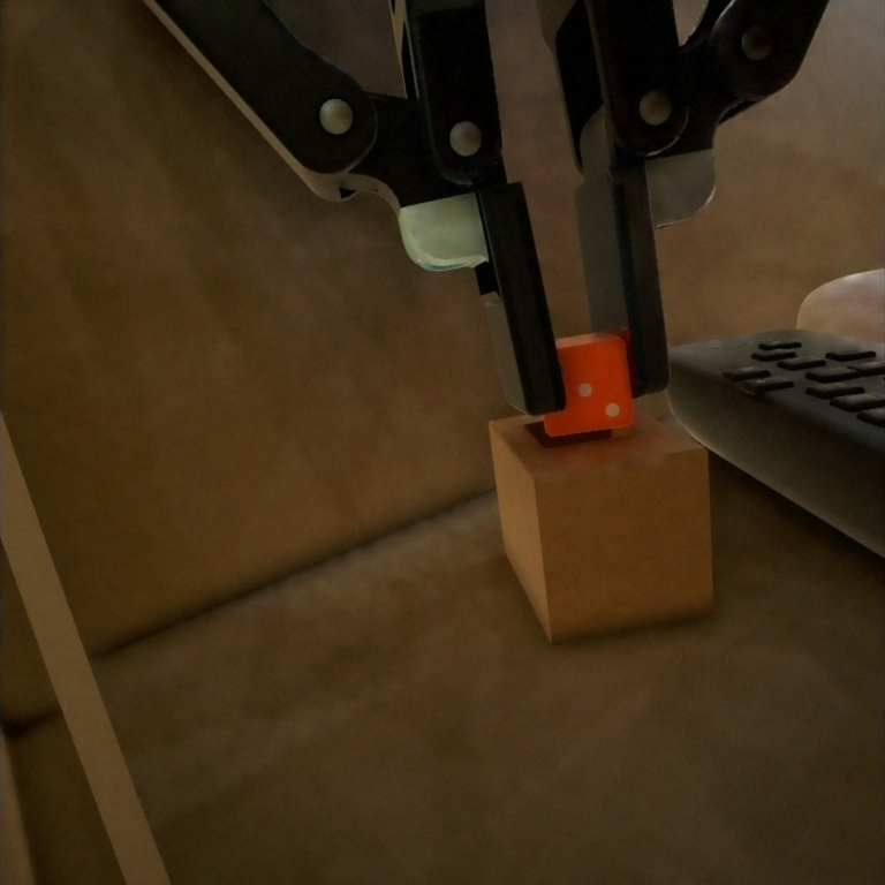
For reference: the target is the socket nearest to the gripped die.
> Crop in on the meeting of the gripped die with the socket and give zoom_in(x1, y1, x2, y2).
zoom_in(450, 280, 700, 530)
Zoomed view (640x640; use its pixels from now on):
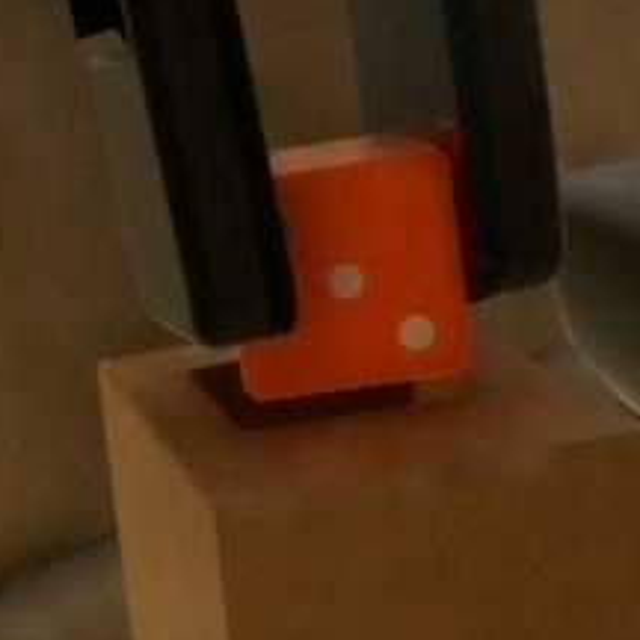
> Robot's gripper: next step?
Tilt the gripped die's back end 3 deg right and 2 deg towards the camera, pivoting on its leading end. Turn it 14 deg counterclockwise, as seen from its back end. Move the gripped die 2 mm left and 1 mm away from the camera. Then slide it straight in.
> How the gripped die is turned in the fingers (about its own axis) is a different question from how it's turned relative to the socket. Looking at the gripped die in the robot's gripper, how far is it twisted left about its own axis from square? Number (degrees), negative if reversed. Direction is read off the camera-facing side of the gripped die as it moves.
13
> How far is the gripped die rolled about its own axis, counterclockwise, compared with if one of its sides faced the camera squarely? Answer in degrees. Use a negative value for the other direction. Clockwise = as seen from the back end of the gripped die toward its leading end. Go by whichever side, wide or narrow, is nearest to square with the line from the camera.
2
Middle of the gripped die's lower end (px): [352, 366]
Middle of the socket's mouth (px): [329, 379]
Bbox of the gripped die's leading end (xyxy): [243, 327, 476, 408]
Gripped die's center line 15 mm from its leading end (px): [324, 158]
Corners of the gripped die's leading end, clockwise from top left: [243, 357], [448, 327], [476, 375], [246, 408]
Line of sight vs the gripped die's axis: 76 deg
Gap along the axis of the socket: 1 mm
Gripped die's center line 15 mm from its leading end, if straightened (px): [334, 158]
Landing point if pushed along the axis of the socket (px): [353, 381]
